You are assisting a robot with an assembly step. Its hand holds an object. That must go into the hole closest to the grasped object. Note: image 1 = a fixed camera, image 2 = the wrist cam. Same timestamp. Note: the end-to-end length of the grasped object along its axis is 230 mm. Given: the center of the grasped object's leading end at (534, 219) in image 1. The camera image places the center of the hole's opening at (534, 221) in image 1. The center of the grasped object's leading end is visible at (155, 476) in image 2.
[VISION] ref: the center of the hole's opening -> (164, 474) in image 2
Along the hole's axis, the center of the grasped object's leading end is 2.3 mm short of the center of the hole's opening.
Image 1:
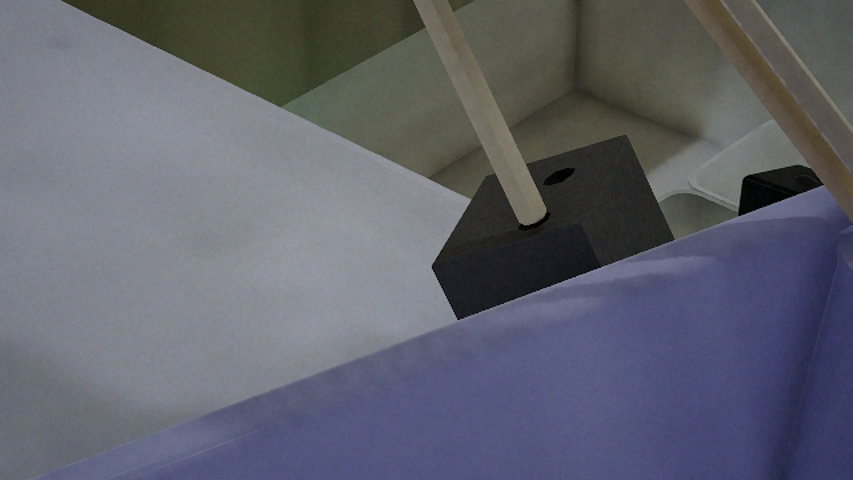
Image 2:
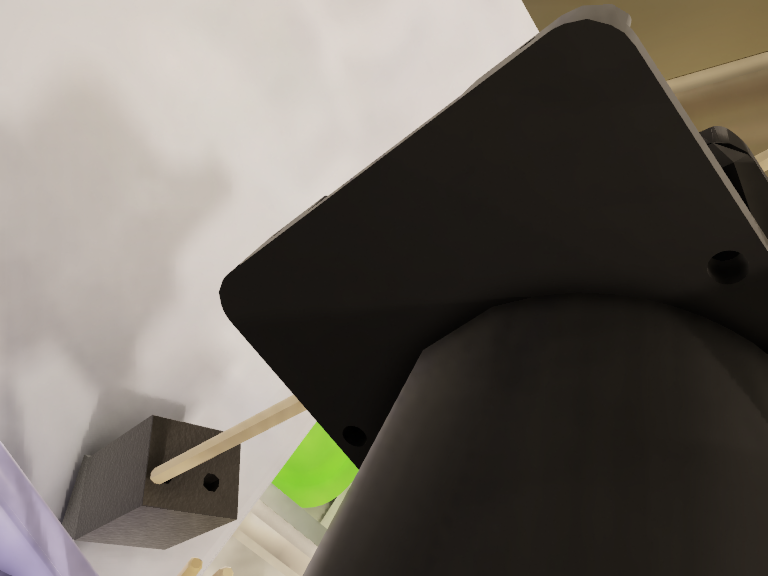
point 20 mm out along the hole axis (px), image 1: (495, 140)
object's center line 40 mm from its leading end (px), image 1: (453, 49)
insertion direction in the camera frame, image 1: [0.42, 0.84, 0.34]
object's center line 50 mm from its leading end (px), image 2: (237, 434)
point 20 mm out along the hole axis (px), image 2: (191, 459)
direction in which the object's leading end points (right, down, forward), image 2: [-0.73, 0.44, 0.52]
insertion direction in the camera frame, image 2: [-0.69, 0.44, 0.58]
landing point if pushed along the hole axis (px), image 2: (153, 478)
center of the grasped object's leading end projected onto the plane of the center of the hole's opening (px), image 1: (539, 228)
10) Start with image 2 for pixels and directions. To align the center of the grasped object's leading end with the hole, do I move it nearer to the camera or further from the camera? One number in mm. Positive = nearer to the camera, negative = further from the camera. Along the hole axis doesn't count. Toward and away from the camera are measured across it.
-5
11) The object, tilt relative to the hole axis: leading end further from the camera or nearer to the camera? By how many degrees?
nearer, 4.4°
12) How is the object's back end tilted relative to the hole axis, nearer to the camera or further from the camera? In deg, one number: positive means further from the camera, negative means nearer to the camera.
4.4
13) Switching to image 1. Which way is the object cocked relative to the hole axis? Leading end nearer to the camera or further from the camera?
nearer
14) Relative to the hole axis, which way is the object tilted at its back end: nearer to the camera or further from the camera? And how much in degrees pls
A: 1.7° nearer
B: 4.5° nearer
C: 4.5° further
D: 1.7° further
C
